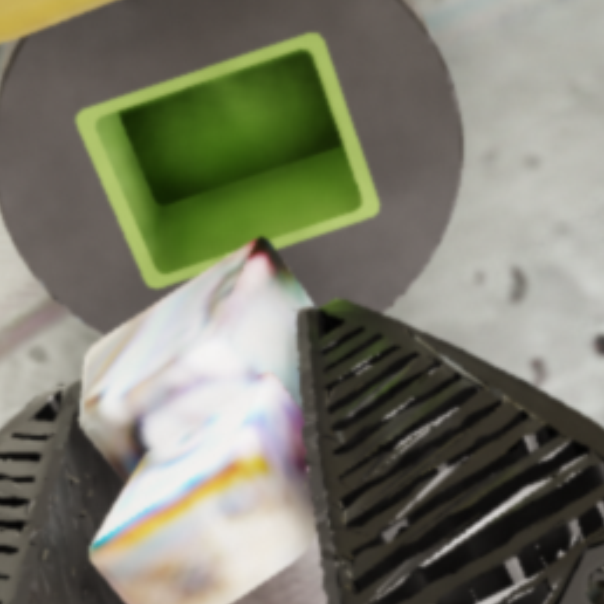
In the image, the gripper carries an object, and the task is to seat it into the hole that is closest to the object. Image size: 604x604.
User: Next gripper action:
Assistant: Swing the object's tail end 7 deg further from the camera, pivoting on its leading end. Twist it 14 deg clockwise, as seen from its tail end. Move the object 3 mm to the right and 12 mm nearer to the camera. Then slide it straight in.

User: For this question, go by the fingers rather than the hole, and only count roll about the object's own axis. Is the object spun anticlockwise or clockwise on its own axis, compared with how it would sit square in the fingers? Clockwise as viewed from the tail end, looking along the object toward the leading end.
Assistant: Anticlockwise
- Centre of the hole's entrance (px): (231, 164)
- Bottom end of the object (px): (222, 355)
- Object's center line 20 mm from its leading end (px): (233, 432)
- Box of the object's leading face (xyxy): [83, 229, 357, 475]
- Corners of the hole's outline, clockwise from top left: (91, 119), (309, 46), (365, 207), (159, 276)
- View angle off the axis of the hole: 22 deg
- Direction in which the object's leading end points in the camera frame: [-0.16, -0.38, 0.91]
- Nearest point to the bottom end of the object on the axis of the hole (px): (241, 246)
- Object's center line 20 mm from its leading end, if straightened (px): (230, 456)
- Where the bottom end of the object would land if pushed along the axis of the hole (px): (214, 265)
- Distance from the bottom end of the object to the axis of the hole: 13 mm
